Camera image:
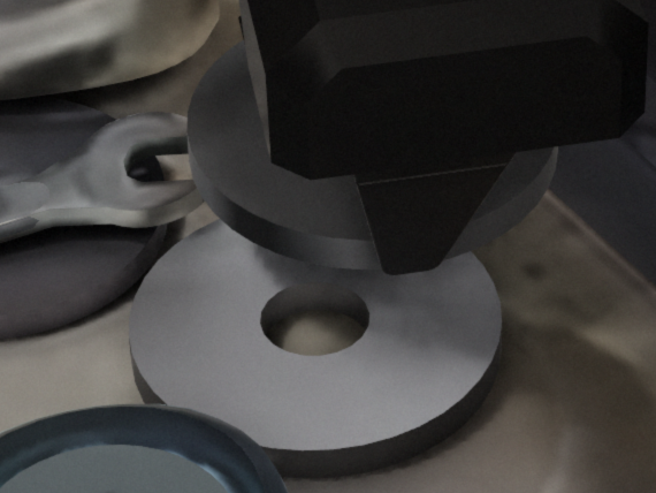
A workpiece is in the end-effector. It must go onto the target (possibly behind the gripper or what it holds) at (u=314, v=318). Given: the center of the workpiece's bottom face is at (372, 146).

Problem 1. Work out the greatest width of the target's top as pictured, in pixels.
374

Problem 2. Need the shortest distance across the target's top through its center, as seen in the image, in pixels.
251

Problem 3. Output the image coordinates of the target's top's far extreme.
(311, 197)

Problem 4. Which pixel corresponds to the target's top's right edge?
(502, 311)

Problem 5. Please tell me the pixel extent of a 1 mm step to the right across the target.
5.0

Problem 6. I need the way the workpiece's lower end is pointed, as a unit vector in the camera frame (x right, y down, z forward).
[0.03, 0.75, 0.66]

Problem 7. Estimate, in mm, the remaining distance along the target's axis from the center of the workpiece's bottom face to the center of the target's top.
21 mm

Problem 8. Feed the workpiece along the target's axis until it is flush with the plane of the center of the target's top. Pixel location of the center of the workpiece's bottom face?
(375, 225)

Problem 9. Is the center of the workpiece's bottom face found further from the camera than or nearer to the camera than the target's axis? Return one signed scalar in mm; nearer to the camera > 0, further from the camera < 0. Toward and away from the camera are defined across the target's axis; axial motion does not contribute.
-28

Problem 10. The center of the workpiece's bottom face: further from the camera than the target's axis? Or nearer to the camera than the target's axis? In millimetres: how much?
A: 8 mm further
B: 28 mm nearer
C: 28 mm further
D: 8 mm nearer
C

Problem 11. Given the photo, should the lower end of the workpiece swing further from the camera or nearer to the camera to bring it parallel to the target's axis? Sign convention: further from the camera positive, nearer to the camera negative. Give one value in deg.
-1

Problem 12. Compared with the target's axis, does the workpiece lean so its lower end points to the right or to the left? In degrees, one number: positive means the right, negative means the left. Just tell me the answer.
-1

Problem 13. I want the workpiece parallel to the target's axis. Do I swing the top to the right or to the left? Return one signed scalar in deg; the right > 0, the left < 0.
-1

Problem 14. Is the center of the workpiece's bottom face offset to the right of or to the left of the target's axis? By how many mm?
13 mm right

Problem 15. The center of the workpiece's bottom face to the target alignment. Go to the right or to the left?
left

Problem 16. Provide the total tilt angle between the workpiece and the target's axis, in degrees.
1
